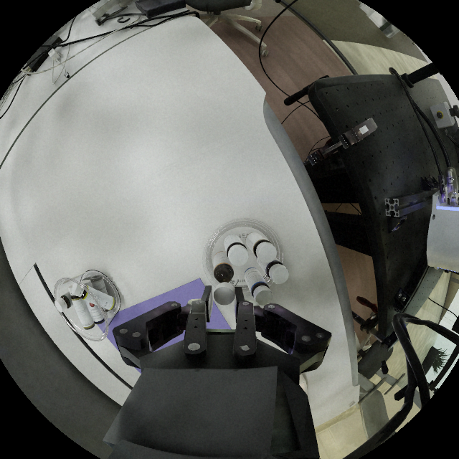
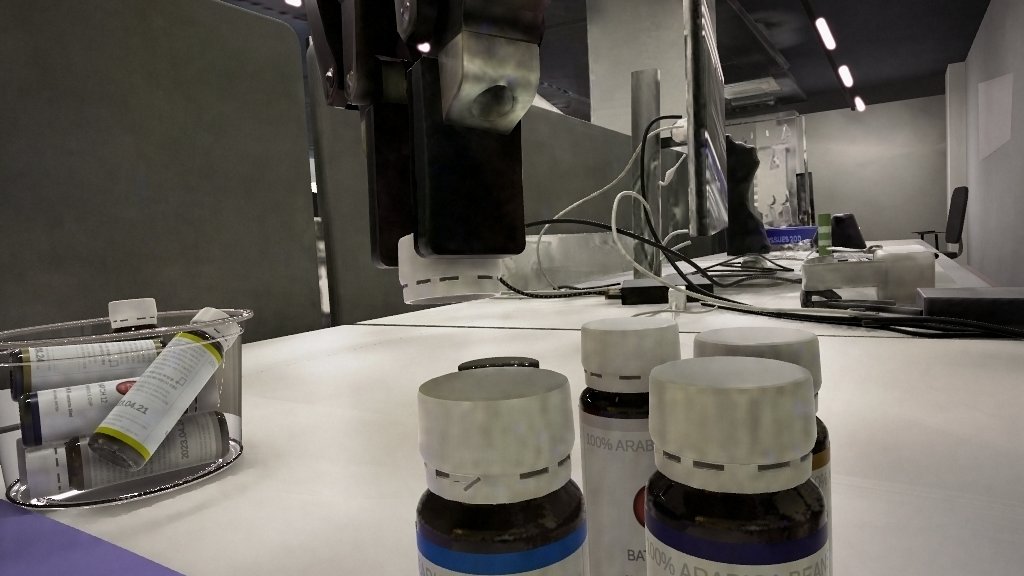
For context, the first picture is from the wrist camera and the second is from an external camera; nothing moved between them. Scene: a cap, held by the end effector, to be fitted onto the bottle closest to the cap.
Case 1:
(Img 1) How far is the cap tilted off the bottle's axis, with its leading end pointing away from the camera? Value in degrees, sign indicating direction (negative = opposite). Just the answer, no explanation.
4
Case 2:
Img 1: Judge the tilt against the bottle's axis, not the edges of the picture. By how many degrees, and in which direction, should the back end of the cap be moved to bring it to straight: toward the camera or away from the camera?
4°, away from the camera
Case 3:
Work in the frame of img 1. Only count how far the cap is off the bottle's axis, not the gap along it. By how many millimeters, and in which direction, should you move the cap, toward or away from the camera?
10 mm toward the camera
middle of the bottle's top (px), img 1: (224, 276)
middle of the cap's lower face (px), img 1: (225, 290)
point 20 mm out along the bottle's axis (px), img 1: (225, 283)
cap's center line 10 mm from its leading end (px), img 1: (224, 294)
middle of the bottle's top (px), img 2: (498, 364)
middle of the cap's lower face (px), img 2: (452, 299)
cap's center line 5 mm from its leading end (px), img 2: (451, 276)
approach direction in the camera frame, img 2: [0.06, 1.00, 0.07]
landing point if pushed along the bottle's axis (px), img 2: (457, 371)
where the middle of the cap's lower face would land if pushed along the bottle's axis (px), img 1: (224, 284)
